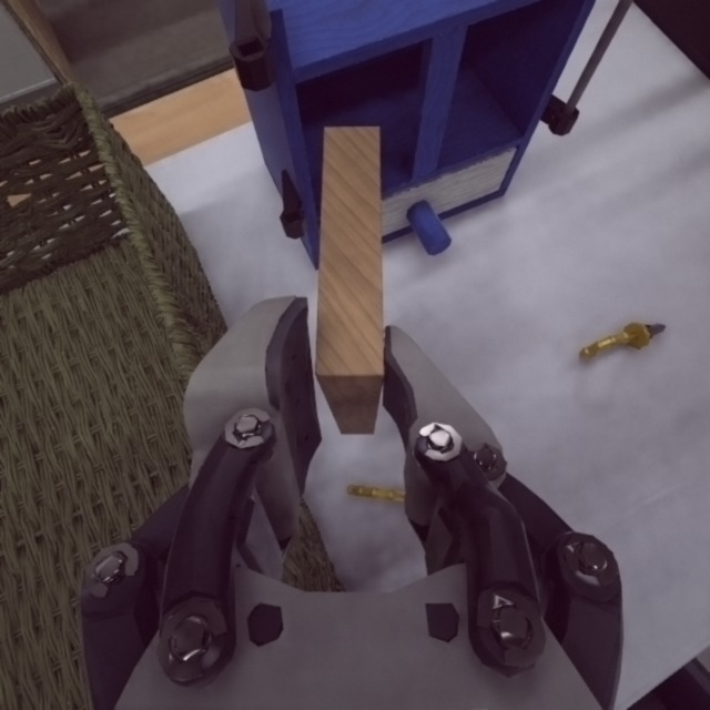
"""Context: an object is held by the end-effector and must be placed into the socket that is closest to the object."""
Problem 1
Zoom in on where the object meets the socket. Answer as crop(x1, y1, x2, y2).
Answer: crop(210, 0, 330, 120)
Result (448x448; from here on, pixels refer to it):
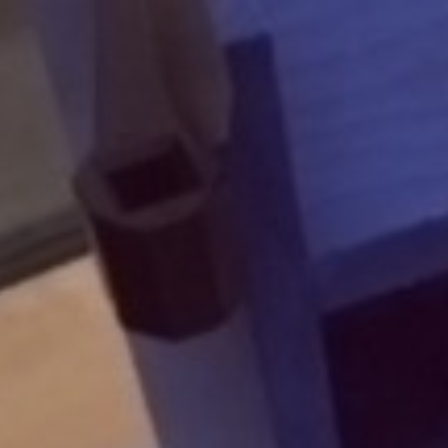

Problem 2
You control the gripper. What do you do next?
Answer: Tilt the object's top 3° right and 7° farther from the camera, pivoting on its lower end. Move the object 7 mm left. Then guide it straight in.
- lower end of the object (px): (210, 137)
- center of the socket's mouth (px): (148, 173)
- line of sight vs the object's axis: 50°
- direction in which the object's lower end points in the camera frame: [0.03, 0.20, 0.98]
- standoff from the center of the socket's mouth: 2 mm
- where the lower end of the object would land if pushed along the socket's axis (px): (215, 163)
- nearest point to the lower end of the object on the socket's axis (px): (142, 147)
